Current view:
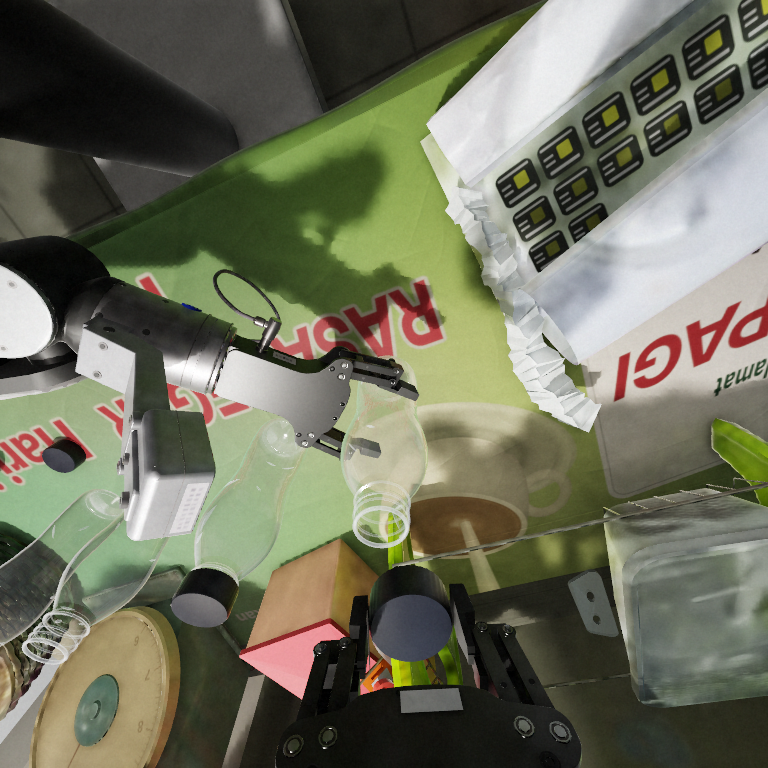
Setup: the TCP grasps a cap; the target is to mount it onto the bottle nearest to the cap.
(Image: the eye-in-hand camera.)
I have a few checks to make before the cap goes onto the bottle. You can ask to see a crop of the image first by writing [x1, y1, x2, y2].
[300, 430, 510, 640]
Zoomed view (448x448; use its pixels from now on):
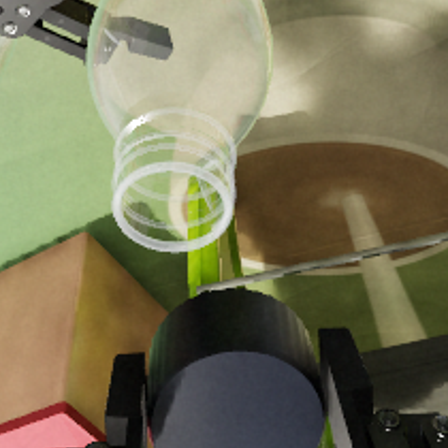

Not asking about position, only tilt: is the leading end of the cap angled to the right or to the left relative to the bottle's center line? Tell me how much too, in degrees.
Left, 2 deg

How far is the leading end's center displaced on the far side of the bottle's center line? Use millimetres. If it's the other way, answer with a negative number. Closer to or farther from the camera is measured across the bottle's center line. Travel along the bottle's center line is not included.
15

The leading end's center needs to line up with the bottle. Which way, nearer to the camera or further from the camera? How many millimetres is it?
Nearer, 15 mm

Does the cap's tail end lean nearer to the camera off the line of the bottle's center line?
Yes

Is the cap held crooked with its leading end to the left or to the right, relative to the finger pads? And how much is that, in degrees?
0 deg
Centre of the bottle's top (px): (172, 211)
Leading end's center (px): (230, 359)
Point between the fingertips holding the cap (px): (233, 375)
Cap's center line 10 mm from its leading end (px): (234, 394)
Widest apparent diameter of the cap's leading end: 164 px
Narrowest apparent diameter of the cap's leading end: 139 px
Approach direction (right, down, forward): [0.02, -0.43, 0.90]
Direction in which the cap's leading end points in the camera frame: [-0.02, -0.20, 0.98]
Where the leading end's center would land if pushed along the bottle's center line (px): (226, 250)
